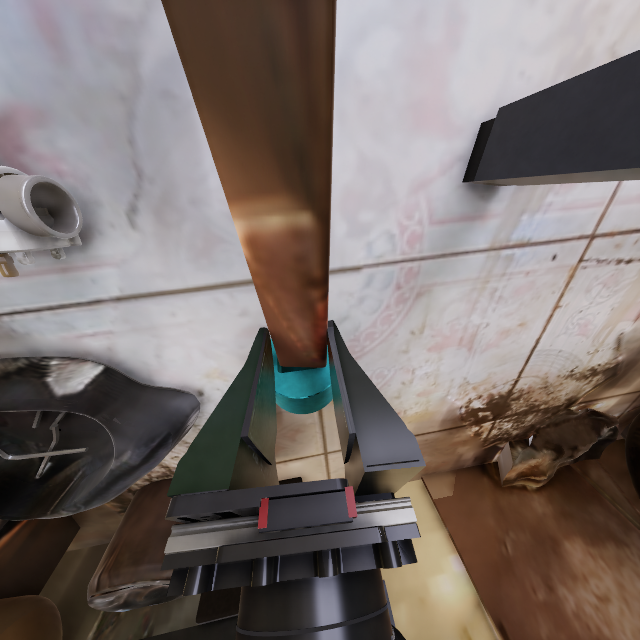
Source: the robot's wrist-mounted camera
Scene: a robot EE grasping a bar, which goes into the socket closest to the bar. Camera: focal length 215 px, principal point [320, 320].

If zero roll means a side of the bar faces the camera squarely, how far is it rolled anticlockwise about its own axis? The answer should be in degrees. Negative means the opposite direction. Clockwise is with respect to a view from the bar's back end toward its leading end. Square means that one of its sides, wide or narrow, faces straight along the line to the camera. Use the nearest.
-12
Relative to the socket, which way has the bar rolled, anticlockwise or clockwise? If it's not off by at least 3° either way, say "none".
Clockwise
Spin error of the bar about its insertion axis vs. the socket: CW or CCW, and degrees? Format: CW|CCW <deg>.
CW 10
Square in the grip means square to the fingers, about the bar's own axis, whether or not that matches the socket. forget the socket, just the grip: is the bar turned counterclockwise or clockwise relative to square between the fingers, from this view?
clockwise
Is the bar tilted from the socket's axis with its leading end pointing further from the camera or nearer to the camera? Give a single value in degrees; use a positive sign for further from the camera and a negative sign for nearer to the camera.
1
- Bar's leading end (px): [303, 354]
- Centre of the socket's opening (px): [300, 357]
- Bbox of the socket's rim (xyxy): [277, 342, 326, 373]
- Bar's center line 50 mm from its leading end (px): [298, 311]
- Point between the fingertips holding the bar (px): [300, 337]
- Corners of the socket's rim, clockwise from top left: [277, 347], [321, 342], [326, 367], [277, 373]
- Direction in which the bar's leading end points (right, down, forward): [0.01, 0.63, 0.78]
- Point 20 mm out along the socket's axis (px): [298, 342]
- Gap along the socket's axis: 3.2 mm
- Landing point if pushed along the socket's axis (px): [304, 356]
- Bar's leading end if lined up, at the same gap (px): [300, 355]
